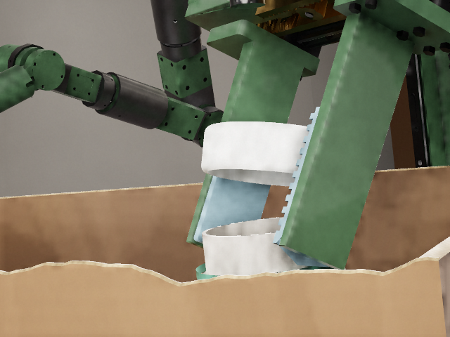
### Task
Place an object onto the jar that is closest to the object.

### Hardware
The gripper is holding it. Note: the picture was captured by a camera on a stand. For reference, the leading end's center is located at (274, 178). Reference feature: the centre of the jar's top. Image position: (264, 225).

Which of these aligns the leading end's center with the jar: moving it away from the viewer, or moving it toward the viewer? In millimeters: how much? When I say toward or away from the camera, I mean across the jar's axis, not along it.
Hard to tell from this view: probably between 12.0 mm toward and 0.0 mm. A closer look or another angle would help.
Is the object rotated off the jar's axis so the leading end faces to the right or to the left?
left
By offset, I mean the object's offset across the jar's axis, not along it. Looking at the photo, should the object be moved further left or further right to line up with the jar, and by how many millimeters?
Further left, 5.1 mm
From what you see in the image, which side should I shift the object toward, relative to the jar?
The left
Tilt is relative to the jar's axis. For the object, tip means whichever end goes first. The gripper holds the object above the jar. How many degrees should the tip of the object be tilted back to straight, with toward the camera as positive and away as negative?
-10°
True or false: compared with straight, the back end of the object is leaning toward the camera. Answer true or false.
false
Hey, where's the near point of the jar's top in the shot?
(265, 234)
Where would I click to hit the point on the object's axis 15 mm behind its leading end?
(278, 135)
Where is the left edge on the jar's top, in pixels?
(201, 232)
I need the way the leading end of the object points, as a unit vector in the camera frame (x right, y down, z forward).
[-0.10, 0.99, -0.11]
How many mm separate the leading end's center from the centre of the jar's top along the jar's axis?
15.2 mm
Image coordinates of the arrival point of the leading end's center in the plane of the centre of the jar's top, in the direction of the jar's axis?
(279, 222)
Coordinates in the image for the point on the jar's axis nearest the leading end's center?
(259, 181)
